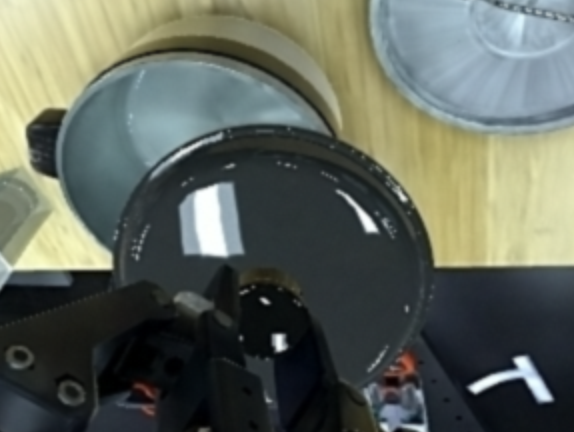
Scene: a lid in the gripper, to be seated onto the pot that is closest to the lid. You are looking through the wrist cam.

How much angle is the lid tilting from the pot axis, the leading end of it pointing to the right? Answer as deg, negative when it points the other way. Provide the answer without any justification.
-1
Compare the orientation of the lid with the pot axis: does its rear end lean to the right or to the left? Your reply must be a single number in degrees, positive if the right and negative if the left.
+1
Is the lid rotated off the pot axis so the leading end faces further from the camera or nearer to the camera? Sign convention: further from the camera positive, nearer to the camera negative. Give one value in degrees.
+17
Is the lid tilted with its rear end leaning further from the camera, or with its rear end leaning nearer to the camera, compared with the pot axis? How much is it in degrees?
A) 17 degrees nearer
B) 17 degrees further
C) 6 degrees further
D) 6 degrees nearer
A
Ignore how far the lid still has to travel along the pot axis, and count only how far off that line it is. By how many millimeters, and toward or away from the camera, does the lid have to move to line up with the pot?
9 mm toward the camera.
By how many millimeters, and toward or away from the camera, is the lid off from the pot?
9 mm away from the camera.
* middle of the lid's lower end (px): (267, 275)
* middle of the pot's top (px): (195, 196)
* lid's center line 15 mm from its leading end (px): (265, 299)
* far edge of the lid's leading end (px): (232, 398)
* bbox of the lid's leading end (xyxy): [114, 123, 433, 404]
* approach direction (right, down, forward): [0.20, -0.52, 0.83]
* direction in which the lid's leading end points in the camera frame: [0.13, -0.27, 0.95]
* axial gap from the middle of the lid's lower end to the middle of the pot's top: 22 mm
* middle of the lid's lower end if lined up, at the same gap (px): (181, 233)
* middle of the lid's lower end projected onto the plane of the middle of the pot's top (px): (273, 235)
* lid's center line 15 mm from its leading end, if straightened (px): (262, 307)
